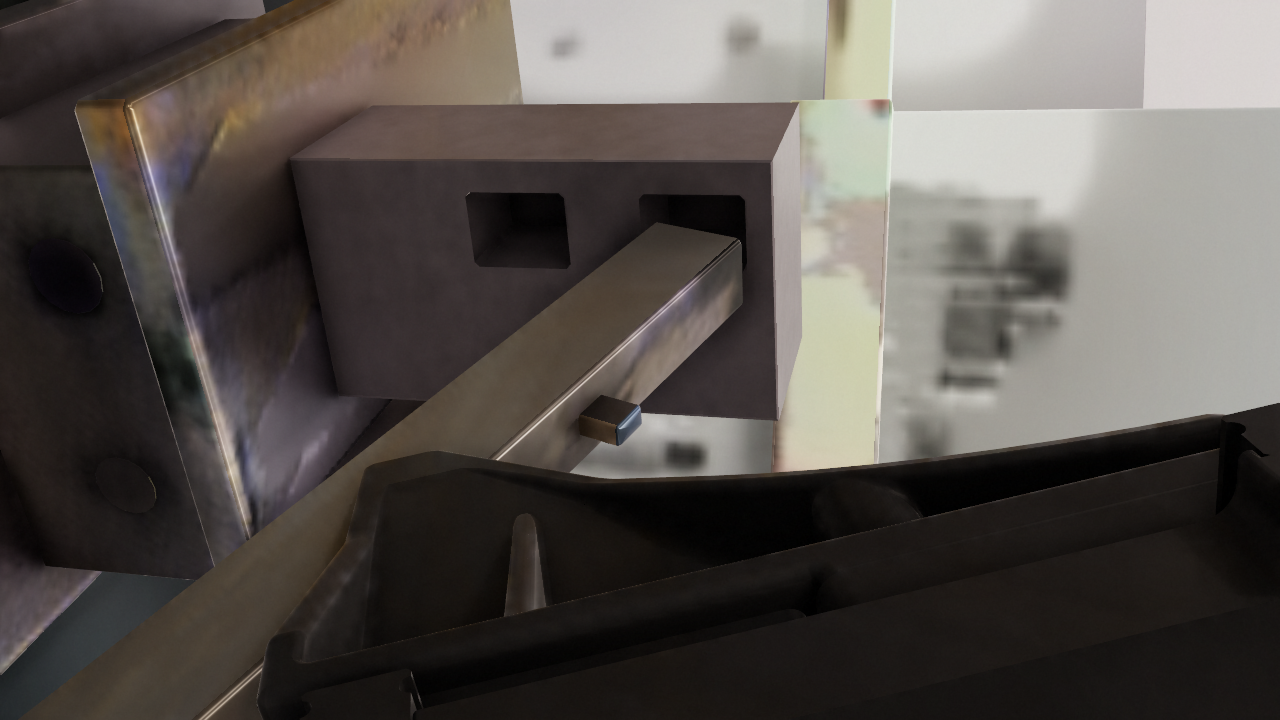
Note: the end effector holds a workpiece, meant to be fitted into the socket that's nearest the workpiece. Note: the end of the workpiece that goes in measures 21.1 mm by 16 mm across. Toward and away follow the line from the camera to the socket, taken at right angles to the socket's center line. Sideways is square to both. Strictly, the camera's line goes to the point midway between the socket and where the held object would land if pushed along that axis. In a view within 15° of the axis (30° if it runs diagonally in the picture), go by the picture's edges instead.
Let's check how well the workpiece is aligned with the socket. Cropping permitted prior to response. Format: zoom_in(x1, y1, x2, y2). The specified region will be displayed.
zoom_in(440, 70, 800, 430)
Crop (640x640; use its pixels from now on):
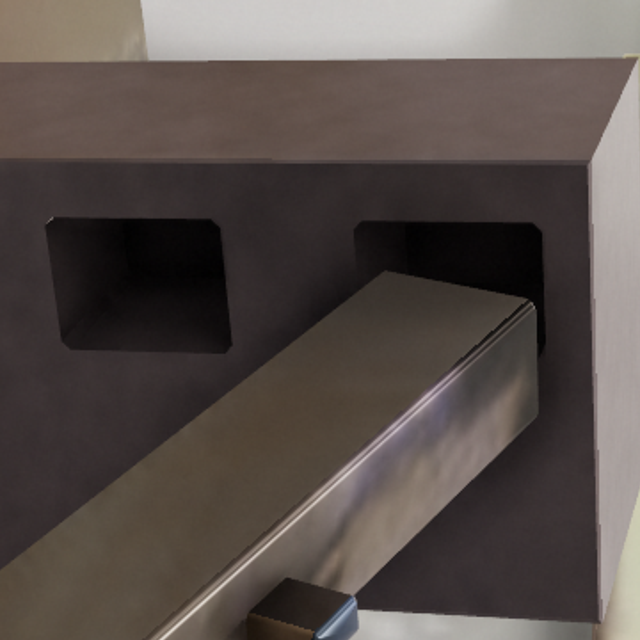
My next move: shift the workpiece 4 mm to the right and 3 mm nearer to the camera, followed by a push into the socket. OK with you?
Not yet. That move goes the wrong way. Swing the workpiece's back end 13 degrees to the right and 12 degrees nearer to the camera, pivoting on its leading end. Twist it 2 degrees anticlockwise, as seen from its back end. Shift the workpiece 4 mm to the left and 3 mm nearer to the camera. Then push it straight in.
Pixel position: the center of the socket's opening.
(450, 292)
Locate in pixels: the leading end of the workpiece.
(461, 342)
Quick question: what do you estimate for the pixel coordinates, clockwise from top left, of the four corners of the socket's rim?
(352, 220), (541, 222), (546, 362), (363, 357)
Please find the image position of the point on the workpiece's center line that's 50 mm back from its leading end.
(230, 544)
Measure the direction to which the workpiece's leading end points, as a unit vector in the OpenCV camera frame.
[0.51, -0.47, 0.72]
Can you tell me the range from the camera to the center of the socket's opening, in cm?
26.0 cm
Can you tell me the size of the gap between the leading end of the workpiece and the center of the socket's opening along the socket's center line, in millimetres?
4 mm
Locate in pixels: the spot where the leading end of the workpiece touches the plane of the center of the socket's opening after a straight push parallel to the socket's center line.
(467, 331)
